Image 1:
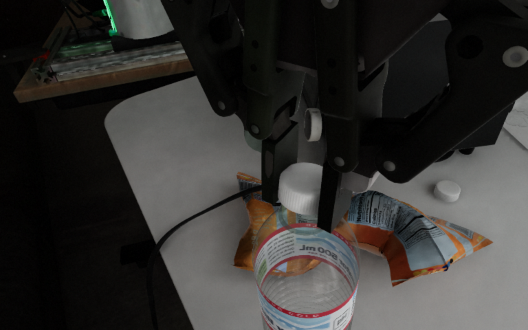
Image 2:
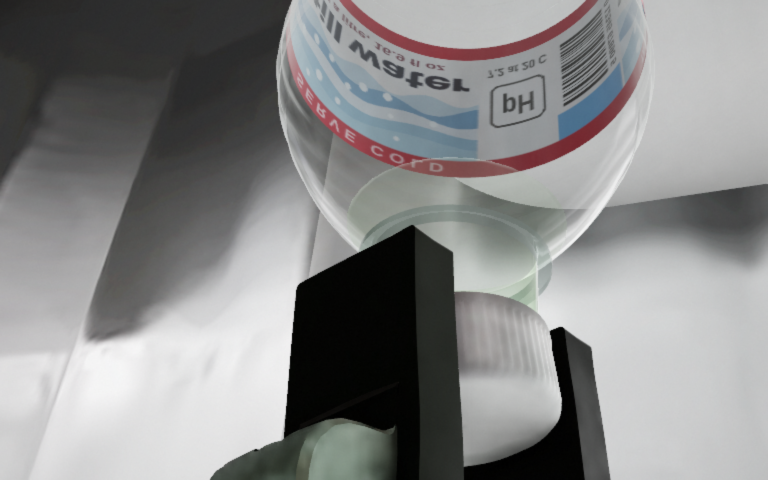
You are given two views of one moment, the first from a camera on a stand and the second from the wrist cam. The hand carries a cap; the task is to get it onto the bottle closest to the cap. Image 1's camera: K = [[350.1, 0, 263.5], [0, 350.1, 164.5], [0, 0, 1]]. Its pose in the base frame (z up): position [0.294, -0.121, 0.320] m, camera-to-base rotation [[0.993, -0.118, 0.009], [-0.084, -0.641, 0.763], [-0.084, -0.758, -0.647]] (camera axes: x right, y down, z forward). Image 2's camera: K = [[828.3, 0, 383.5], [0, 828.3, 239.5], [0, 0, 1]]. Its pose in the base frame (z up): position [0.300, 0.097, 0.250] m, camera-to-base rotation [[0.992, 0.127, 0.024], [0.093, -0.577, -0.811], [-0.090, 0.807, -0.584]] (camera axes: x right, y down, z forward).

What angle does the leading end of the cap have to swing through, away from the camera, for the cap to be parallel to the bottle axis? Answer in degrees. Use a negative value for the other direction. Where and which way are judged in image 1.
6
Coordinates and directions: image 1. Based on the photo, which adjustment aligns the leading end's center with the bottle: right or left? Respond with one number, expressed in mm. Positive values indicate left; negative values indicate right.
0
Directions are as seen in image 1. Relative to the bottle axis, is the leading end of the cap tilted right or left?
left
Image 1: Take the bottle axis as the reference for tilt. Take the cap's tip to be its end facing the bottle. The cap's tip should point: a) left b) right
b
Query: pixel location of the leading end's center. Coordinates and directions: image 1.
(305, 195)
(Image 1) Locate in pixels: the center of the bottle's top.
(305, 212)
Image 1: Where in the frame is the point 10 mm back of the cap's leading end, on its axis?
(307, 179)
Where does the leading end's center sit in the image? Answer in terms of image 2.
(449, 350)
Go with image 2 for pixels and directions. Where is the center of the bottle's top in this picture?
(453, 272)
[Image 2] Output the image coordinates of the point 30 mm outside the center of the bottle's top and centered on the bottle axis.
(443, 475)
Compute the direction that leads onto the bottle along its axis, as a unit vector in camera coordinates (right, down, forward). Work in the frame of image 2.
[0.09, -0.81, 0.58]
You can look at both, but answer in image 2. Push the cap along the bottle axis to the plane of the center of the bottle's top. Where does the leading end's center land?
(453, 274)
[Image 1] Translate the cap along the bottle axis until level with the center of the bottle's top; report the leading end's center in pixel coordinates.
(305, 212)
